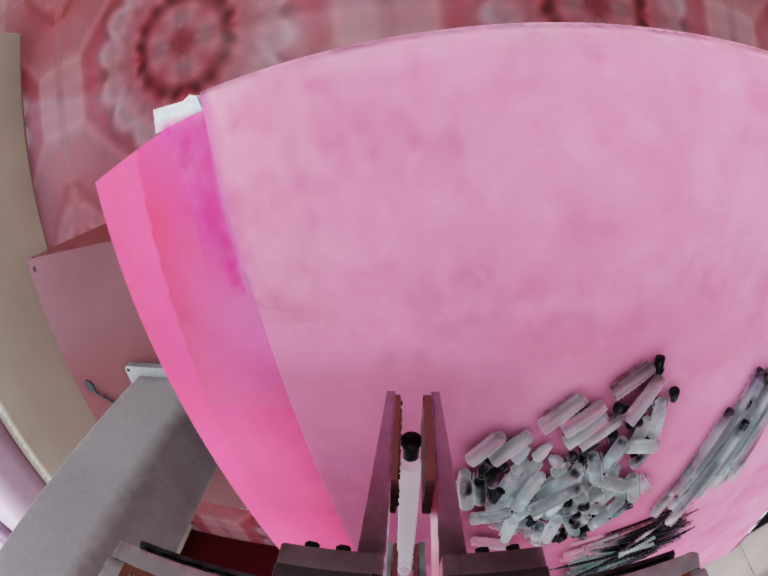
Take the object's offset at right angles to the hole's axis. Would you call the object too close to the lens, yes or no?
No
